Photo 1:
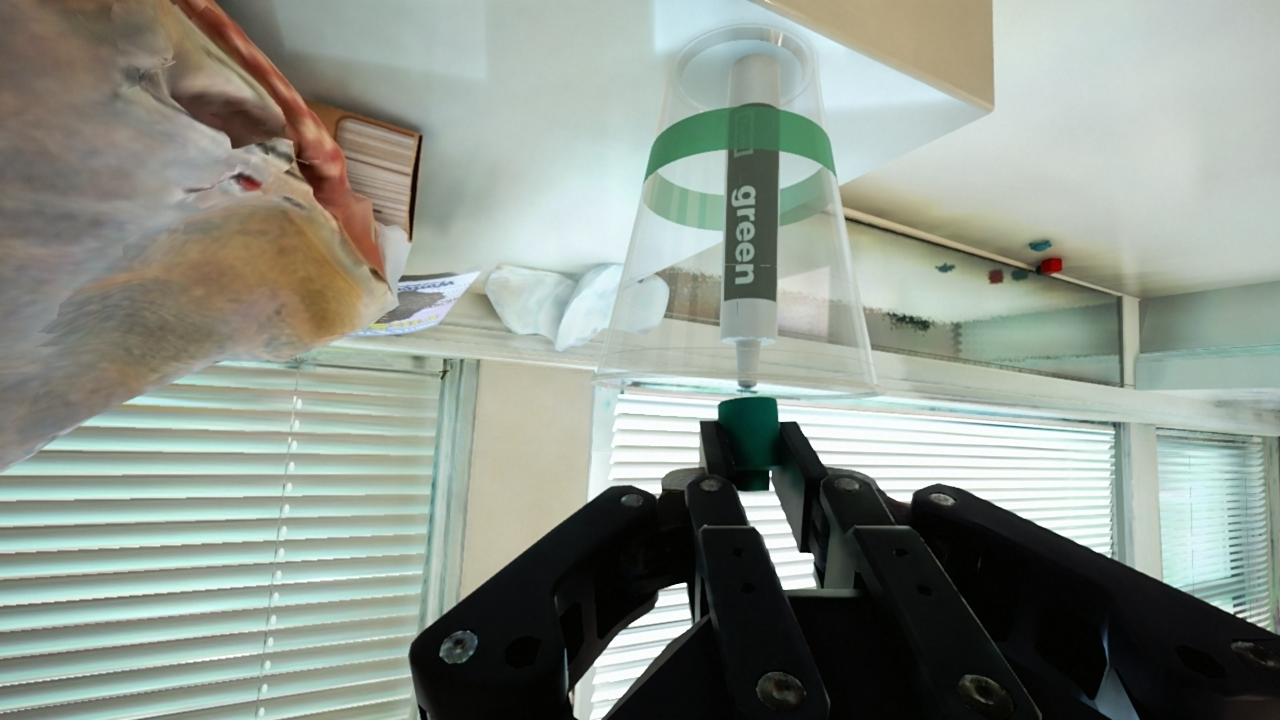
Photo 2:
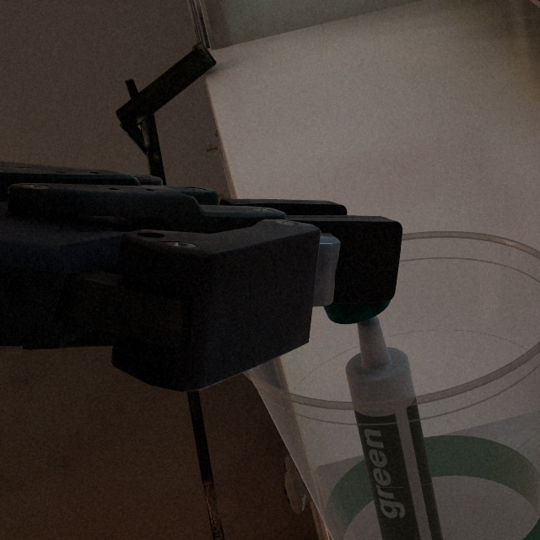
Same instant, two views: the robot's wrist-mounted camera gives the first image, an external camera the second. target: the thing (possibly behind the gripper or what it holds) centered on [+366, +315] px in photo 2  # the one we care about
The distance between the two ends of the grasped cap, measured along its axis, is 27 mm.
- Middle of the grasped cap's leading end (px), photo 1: (746, 401)
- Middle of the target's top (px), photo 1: (746, 390)
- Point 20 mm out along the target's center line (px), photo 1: (745, 454)
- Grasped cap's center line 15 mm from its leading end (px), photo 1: (749, 449)
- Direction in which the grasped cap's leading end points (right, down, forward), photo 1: [0.00, -0.96, 0.27]
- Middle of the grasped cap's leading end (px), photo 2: (359, 307)
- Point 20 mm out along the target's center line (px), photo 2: (353, 251)
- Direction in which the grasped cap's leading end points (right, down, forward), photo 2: [0.36, 0.81, 0.46]
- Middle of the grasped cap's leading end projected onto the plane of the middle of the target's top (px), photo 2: (362, 318)
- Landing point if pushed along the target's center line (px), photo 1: (747, 389)

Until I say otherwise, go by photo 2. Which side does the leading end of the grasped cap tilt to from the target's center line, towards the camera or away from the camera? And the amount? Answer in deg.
2° away

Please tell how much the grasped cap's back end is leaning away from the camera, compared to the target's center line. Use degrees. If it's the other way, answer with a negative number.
-2

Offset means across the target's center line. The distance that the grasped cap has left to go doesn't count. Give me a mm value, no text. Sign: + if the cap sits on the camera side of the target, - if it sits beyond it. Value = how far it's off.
1

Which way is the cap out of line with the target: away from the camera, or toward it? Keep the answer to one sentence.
It is out of line toward the camera.

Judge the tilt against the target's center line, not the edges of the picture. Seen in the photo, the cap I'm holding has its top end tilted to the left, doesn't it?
Yes

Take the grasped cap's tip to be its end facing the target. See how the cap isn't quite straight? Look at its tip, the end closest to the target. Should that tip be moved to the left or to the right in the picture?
Left

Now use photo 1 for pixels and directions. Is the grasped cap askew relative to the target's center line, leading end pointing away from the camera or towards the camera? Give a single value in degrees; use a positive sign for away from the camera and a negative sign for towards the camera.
+8
